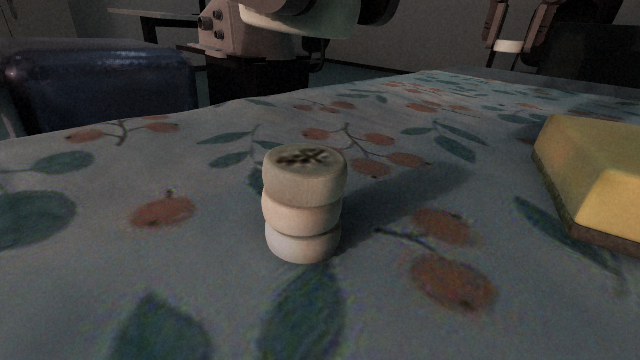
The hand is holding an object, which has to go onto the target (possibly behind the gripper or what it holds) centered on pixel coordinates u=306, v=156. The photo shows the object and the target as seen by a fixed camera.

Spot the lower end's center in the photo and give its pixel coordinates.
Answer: (297, 30)

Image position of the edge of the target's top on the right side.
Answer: (347, 159)

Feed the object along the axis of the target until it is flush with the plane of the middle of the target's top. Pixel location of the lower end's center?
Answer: (292, 164)

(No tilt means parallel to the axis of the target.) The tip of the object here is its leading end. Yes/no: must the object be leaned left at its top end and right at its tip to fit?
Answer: yes

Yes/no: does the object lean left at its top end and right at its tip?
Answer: no

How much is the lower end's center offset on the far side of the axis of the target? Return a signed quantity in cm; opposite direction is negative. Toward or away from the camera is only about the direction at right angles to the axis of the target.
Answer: -0.57

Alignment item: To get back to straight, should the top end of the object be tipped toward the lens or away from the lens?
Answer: The top end should be tipped 3° away from the lens.

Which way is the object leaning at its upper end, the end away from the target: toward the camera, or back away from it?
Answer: Toward the camera
